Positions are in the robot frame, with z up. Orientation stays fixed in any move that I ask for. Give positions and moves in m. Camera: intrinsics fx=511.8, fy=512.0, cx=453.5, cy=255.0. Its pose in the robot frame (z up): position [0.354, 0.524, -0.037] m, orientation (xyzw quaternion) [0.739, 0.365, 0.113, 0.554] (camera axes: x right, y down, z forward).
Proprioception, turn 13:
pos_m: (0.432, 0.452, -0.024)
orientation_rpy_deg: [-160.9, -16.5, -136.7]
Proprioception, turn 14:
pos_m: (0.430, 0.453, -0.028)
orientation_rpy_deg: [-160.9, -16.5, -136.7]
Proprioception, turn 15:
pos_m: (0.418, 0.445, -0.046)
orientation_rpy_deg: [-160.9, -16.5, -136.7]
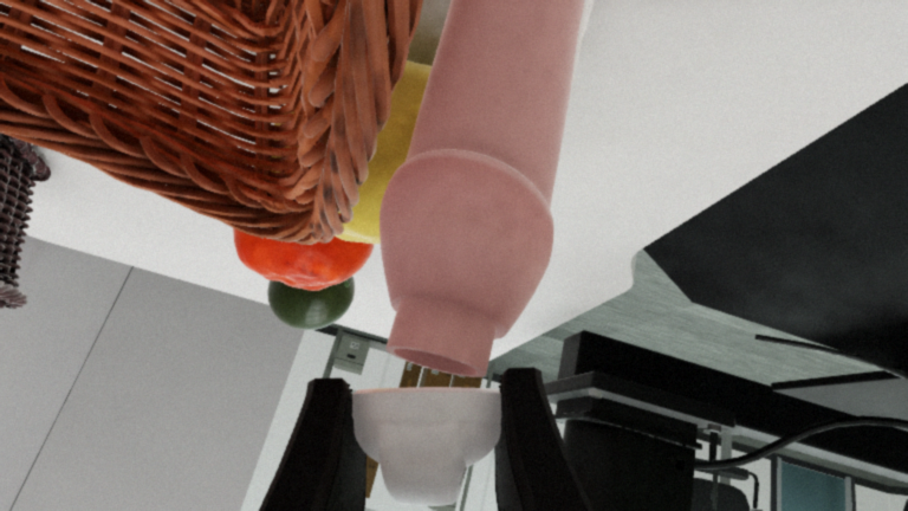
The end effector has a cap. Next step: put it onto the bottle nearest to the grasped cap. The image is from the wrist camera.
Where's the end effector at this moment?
(0.418, 0.445, -0.046)
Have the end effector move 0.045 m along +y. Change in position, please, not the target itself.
(0.000, 0.045, 0.000)
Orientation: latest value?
[-160.9, -16.5, -136.7]
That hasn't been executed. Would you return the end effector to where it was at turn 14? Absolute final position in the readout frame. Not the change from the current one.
(0.430, 0.453, -0.028)
